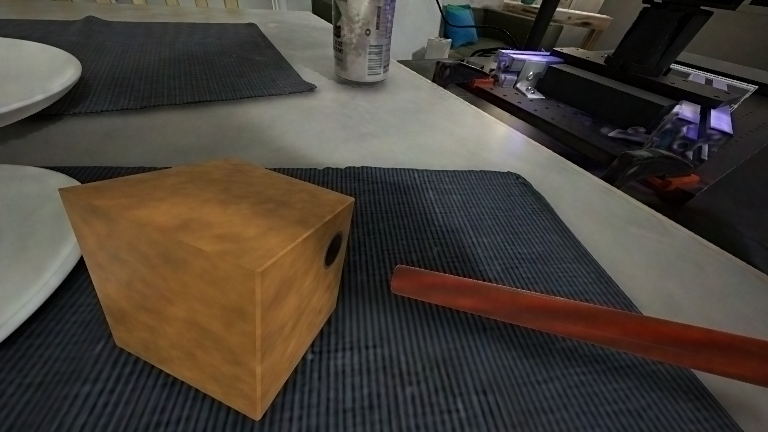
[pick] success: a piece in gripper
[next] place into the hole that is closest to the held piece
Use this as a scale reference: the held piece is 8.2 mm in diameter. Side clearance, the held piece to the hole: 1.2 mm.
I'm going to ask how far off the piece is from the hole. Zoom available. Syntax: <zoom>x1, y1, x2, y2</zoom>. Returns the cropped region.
<zoom>270, 140, 500, 370</zoom>
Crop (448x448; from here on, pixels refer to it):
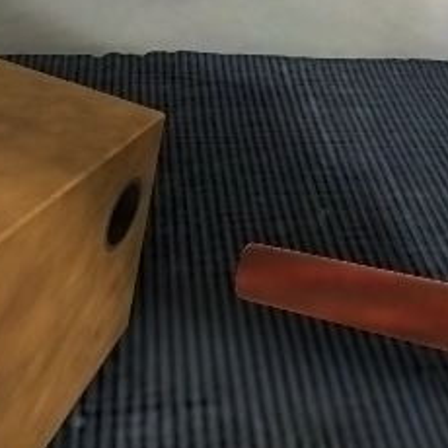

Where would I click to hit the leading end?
[245, 269]

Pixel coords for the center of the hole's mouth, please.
[124, 214]

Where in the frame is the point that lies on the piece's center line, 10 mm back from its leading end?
[311, 285]

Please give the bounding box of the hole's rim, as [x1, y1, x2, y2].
[107, 182, 139, 245]

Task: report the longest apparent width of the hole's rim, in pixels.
67 px

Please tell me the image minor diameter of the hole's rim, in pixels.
21 px

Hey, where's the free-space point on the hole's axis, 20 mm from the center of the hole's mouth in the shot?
[241, 257]

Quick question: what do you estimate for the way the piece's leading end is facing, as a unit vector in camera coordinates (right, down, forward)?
[-0.92, -0.12, 0.37]

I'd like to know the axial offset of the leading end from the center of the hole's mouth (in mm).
21.2 mm

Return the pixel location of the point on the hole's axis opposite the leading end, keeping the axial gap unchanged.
[249, 260]

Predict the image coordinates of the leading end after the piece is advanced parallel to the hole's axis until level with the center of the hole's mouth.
[117, 221]

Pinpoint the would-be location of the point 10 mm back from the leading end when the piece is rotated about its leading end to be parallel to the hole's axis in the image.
[310, 294]

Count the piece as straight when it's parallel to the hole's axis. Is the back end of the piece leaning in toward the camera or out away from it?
toward

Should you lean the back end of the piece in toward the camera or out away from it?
away

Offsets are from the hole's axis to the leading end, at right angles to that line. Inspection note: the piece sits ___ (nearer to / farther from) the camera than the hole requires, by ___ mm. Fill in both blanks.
Nearer to, 1.8 mm

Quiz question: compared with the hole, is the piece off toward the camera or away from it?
Toward it

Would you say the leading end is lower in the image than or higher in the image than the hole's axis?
Lower

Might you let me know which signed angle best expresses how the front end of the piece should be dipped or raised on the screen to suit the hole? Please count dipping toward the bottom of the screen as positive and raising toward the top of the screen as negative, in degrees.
-7°

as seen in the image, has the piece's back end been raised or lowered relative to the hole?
it's been raised.
